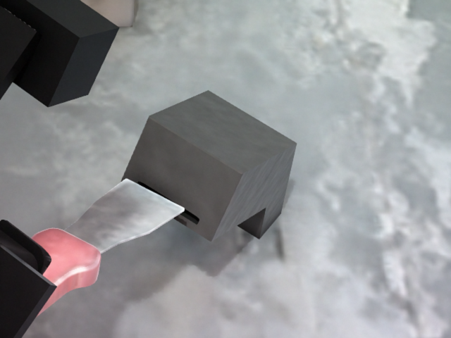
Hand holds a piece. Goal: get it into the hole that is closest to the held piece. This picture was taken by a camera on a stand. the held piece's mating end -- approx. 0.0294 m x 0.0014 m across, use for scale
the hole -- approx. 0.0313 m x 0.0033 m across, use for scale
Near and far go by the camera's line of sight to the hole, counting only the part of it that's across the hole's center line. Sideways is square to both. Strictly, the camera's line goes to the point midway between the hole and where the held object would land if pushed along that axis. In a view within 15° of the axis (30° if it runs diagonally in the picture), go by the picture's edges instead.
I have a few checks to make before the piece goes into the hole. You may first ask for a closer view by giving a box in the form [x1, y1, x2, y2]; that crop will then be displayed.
[0, 68, 270, 338]
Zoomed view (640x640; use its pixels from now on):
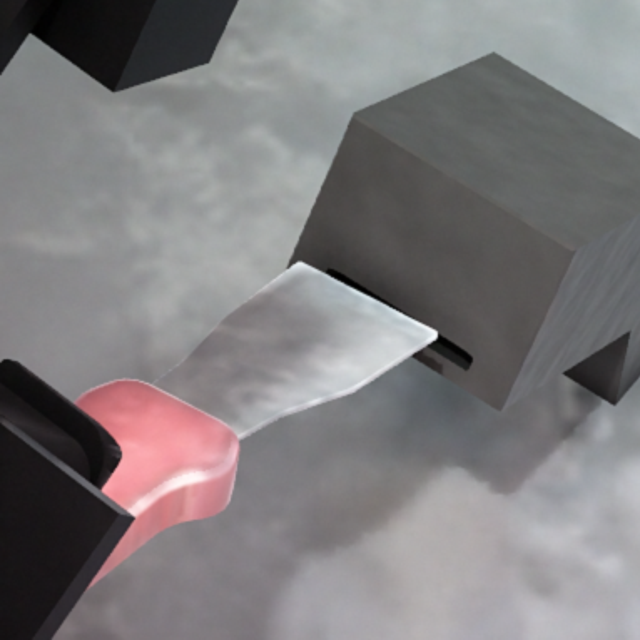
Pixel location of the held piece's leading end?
(369, 298)
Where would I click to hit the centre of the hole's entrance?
(397, 318)
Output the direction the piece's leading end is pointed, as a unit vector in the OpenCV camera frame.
[0.49, -0.35, 0.79]
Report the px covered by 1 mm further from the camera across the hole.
4.9
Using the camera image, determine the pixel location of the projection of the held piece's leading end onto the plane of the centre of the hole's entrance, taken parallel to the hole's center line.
(406, 278)
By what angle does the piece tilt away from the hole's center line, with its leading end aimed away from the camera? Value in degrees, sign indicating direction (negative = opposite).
-9
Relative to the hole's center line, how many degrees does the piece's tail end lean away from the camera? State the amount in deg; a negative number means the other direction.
9
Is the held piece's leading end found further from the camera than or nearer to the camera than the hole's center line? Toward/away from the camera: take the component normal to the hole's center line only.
Nearer
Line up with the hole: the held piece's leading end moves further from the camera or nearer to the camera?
Further
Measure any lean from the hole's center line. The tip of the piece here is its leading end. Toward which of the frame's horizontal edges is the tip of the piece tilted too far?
Toward the top edge
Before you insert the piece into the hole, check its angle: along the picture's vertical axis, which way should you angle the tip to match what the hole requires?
Down
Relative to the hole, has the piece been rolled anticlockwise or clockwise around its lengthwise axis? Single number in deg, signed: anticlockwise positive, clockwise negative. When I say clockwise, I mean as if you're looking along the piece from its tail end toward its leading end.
7
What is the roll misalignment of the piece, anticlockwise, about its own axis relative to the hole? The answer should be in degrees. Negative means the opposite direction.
7
